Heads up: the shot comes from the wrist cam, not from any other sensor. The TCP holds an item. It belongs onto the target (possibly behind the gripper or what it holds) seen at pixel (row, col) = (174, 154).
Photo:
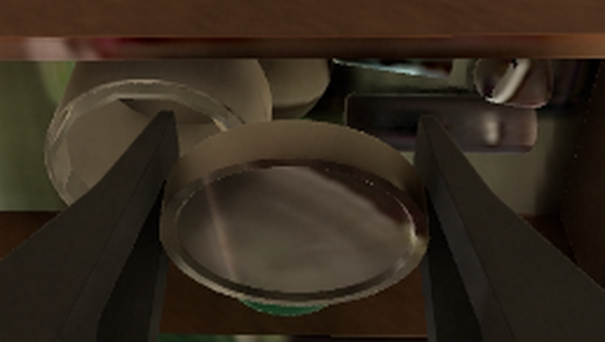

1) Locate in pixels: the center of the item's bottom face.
[294, 203]
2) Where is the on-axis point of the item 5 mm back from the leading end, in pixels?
[293, 224]
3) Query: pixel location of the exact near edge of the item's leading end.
[315, 120]
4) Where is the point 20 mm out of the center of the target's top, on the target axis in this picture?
[139, 241]
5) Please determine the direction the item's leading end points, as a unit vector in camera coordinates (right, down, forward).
[0.04, -0.73, 0.68]
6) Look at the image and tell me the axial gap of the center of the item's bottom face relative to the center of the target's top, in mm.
14 mm
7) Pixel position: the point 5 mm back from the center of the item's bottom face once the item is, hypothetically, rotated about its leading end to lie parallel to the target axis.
[293, 221]
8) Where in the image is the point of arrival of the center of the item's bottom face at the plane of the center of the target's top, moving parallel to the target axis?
[295, 159]
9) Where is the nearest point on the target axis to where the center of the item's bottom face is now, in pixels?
[144, 218]
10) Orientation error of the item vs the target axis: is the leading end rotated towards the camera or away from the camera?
Towards
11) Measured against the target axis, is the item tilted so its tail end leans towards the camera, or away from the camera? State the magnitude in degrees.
Away, 10°
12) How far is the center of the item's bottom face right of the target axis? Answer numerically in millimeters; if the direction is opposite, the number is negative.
+30
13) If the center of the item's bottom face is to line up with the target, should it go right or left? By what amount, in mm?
Left, 30 mm
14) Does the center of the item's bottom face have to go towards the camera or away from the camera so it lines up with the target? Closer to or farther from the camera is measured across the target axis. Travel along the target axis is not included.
Away
